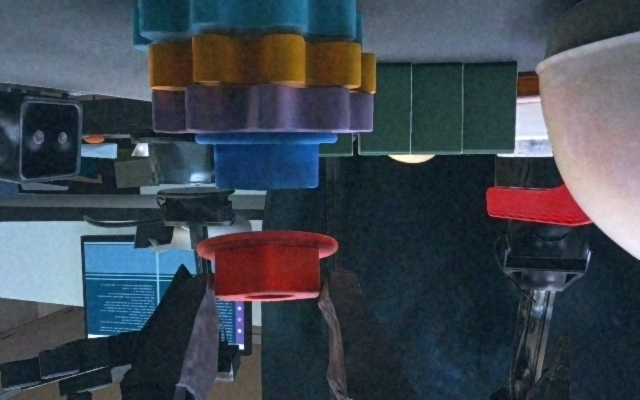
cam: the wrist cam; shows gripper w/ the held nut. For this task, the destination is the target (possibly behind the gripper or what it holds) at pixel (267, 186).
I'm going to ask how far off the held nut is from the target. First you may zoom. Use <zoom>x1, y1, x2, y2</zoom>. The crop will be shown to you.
<zoom>180, 90, 430, 340</zoom>
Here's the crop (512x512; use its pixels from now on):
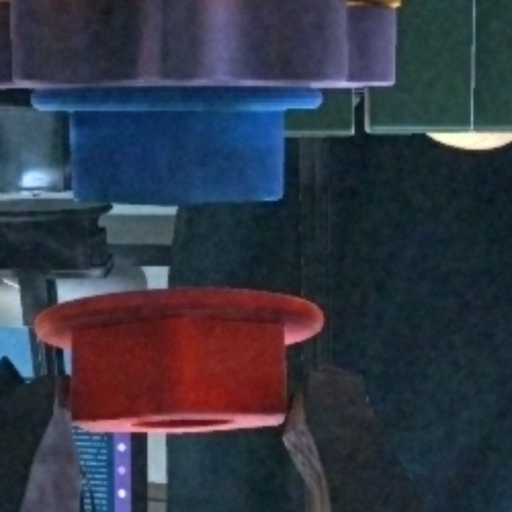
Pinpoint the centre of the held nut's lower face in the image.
[181, 315]
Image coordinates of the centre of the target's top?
[180, 196]
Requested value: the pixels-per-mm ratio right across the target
8.3
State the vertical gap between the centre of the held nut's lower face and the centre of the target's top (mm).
14.3
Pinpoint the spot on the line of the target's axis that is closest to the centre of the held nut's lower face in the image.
[182, 312]
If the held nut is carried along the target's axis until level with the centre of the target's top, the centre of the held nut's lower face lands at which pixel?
[178, 198]
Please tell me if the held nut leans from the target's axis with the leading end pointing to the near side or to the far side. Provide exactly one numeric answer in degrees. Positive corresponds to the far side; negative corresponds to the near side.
+21
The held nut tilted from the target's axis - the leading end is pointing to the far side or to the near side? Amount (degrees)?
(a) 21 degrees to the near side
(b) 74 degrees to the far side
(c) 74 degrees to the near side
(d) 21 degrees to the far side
d
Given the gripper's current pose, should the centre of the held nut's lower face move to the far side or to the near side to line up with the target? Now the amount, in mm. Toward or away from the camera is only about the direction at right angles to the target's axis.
Hard to tell from this view: somewhere between 3.0 mm to the near side and 11.0 mm to the far side. I'd look again from closer, or from another side.
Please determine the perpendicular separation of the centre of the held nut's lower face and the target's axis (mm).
1.8
